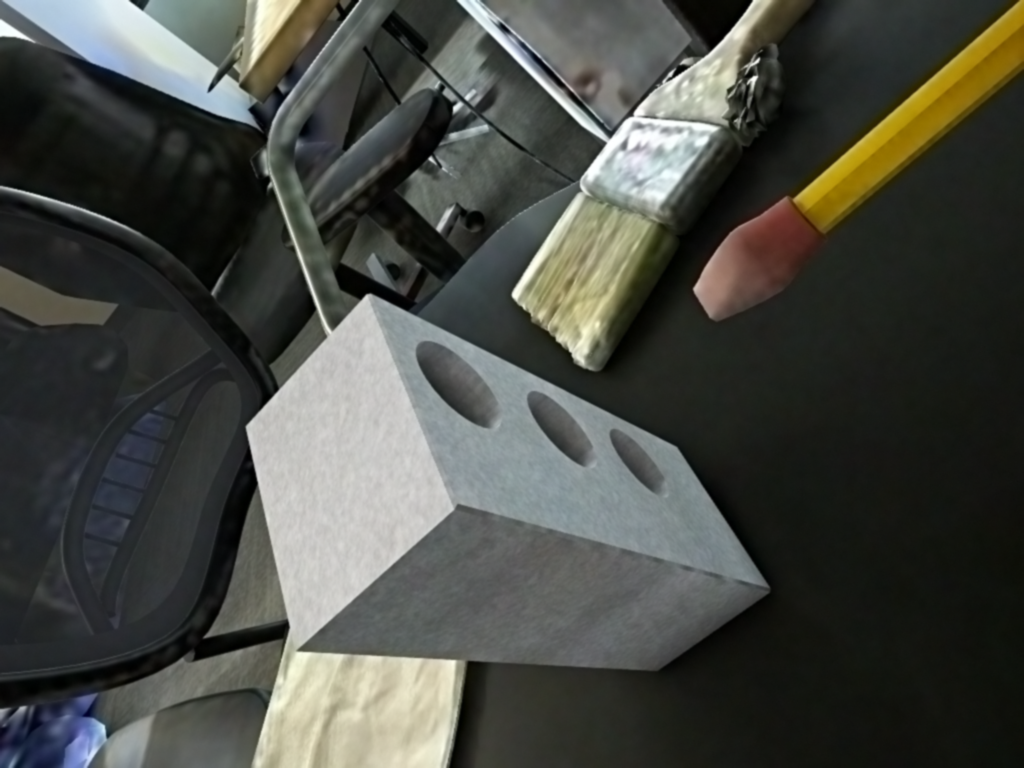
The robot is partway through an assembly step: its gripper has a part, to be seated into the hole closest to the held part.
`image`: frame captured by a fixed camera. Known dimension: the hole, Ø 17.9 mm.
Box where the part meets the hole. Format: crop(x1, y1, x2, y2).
crop(370, 10, 960, 600)
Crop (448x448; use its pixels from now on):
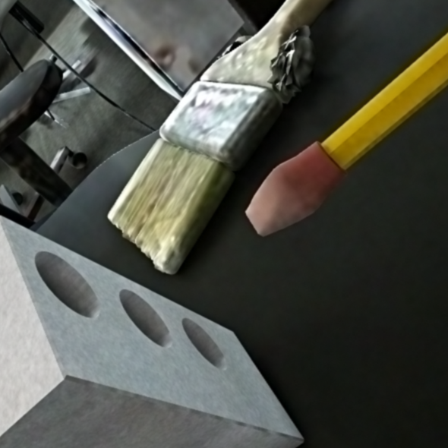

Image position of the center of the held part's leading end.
[253, 225]

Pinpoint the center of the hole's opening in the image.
[146, 317]

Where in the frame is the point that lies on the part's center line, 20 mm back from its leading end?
[326, 162]

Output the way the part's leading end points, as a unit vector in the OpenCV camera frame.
[-0.64, 0.60, 0.47]

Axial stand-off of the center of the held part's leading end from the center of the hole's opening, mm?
32.8 mm

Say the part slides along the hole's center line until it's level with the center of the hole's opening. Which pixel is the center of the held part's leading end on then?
[149, 317]

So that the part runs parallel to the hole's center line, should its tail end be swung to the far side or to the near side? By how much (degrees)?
8.6° to the far side

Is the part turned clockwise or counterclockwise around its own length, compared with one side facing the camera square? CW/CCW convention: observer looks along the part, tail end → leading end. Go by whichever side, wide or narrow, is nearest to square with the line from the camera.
Clockwise
